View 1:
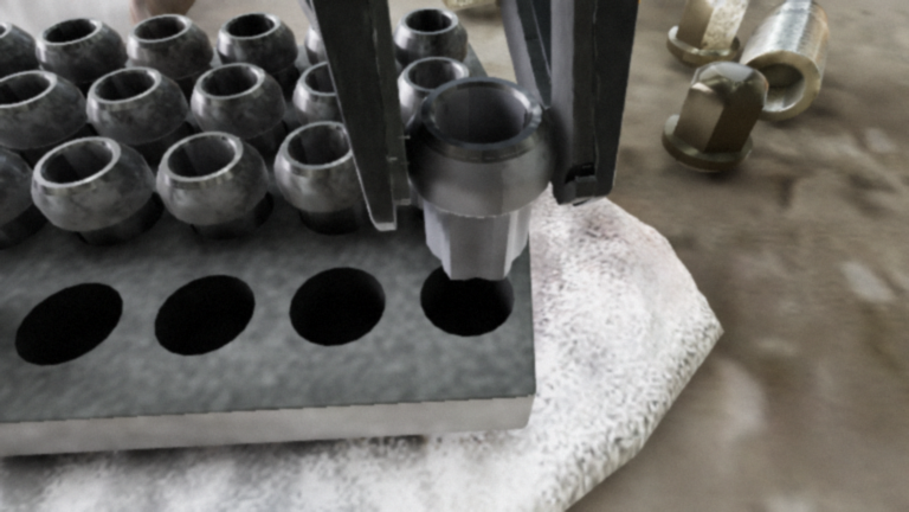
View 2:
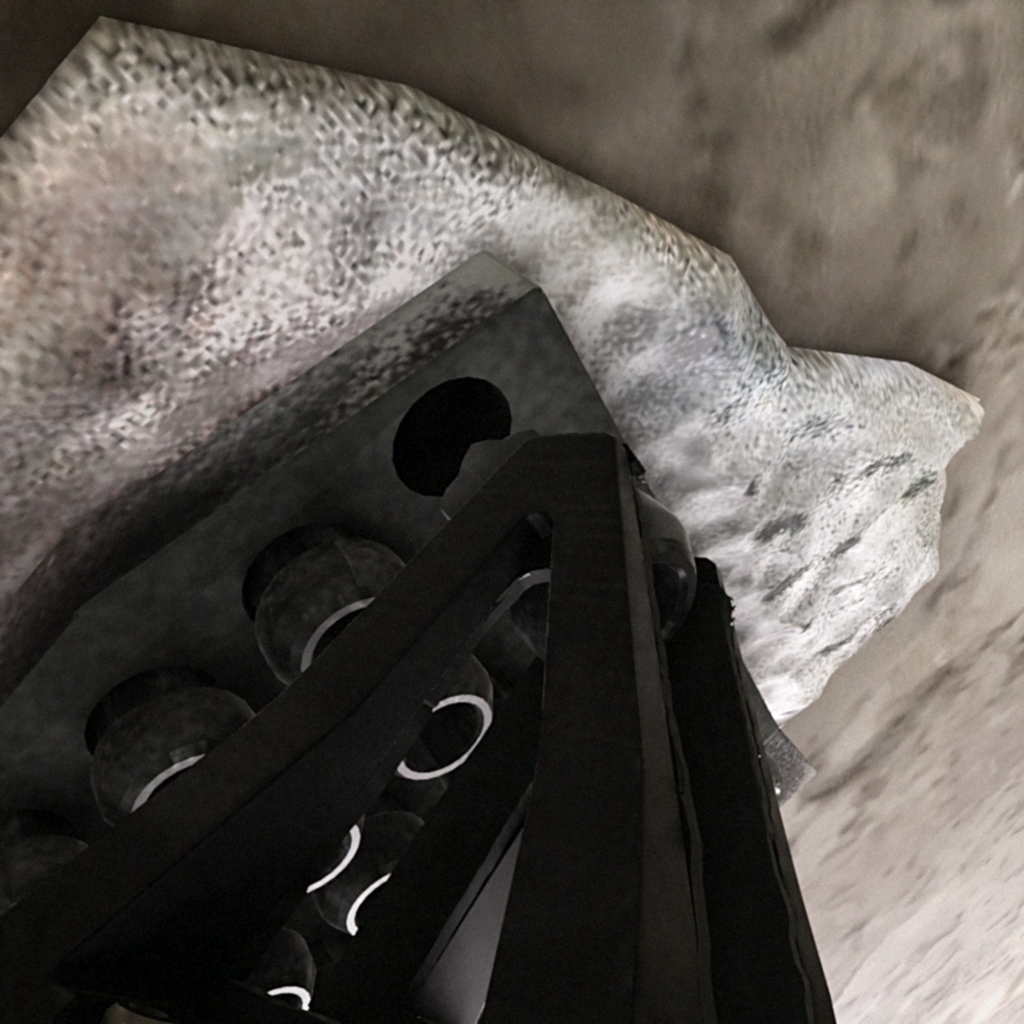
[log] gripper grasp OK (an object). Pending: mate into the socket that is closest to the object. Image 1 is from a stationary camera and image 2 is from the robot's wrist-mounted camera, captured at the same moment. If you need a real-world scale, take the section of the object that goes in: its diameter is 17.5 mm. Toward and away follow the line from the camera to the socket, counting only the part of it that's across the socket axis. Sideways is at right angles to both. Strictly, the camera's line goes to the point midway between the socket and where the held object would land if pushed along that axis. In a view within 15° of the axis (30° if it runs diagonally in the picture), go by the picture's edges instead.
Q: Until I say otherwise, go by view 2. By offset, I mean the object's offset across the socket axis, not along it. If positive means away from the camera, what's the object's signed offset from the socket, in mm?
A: -2 mm

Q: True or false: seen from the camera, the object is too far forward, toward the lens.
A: True

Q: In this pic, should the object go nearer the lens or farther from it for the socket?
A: Farther

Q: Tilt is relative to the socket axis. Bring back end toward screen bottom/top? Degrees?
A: Toward screen bottom, 2°
